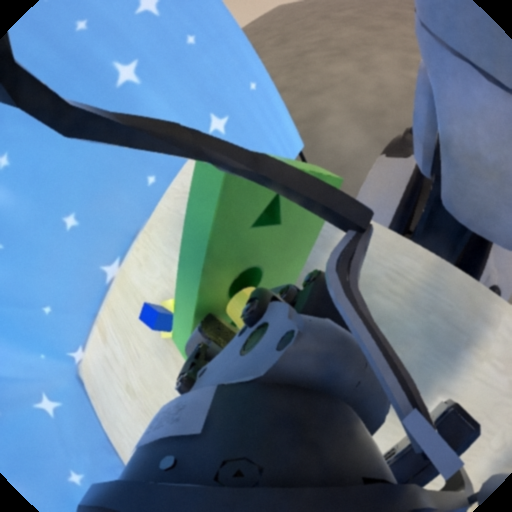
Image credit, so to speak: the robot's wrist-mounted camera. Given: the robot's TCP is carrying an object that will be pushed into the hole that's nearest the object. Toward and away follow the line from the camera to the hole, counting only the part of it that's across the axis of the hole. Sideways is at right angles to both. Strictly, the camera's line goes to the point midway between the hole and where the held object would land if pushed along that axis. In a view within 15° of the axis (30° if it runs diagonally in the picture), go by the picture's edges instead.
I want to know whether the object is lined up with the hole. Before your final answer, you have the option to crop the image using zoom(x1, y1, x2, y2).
zoom(180, 240, 280, 340)
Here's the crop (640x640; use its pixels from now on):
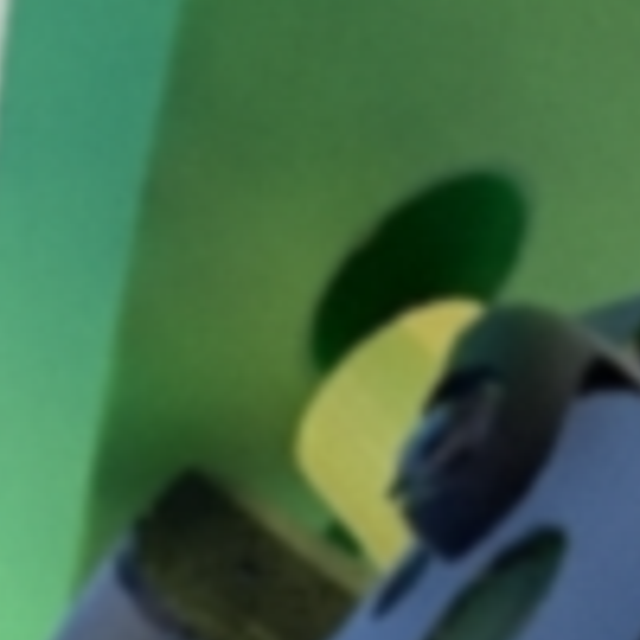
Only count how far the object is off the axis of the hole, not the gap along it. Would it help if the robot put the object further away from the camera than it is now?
No
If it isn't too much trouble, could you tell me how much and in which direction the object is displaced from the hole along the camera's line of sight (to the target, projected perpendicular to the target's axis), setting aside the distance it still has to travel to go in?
14.4 mm away from the camera
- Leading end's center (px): (398, 396)
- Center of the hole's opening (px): (421, 284)
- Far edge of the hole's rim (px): (462, 333)
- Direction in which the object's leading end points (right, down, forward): [-0.62, -0.55, 0.56]
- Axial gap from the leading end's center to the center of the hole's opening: 0.7 mm
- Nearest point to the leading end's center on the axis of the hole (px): (425, 288)
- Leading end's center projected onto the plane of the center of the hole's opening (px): (395, 391)
